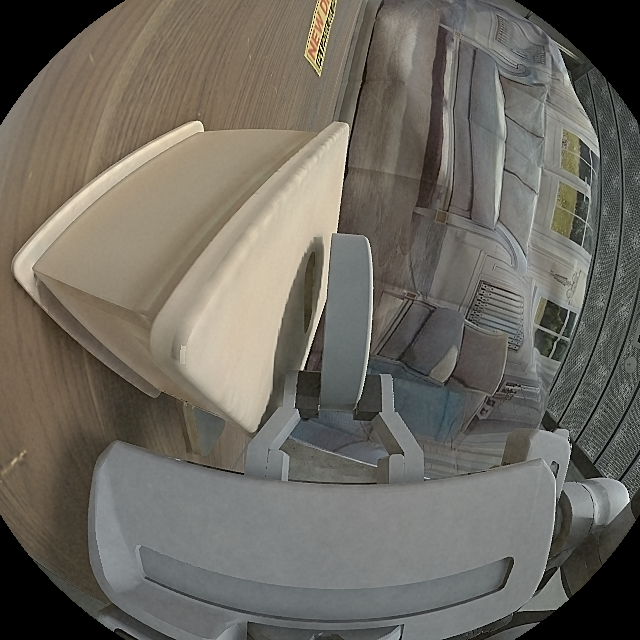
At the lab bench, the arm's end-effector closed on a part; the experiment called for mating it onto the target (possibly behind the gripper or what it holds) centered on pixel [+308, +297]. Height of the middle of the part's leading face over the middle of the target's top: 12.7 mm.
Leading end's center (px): [326, 321]
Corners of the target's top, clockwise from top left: [350, 121], [330, 288], [276, 451], [176, 362]
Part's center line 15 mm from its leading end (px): [356, 323]
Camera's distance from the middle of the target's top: 13.8 cm
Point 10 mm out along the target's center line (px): [327, 302]
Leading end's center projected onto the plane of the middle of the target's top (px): [302, 315]
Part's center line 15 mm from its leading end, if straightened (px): [355, 328]
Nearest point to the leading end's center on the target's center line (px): [331, 303]
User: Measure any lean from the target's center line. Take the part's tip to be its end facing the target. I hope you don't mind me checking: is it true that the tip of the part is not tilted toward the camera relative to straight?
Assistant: No
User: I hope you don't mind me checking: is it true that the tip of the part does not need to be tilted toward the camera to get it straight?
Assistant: Yes
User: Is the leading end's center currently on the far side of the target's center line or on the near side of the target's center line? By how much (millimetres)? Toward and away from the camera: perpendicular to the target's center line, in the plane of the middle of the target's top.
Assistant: Unclear from this view: somewhere between 14.0 mm to the near side and 0.0 mm. A closer look or another angle would help.
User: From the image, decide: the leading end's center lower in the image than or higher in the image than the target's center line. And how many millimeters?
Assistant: Lower, 9.6 mm
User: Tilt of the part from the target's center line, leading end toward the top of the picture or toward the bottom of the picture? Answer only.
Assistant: Down
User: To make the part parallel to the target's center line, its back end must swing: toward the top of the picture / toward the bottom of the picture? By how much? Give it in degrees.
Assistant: Down, 10.0°
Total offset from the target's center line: 12.0 mm
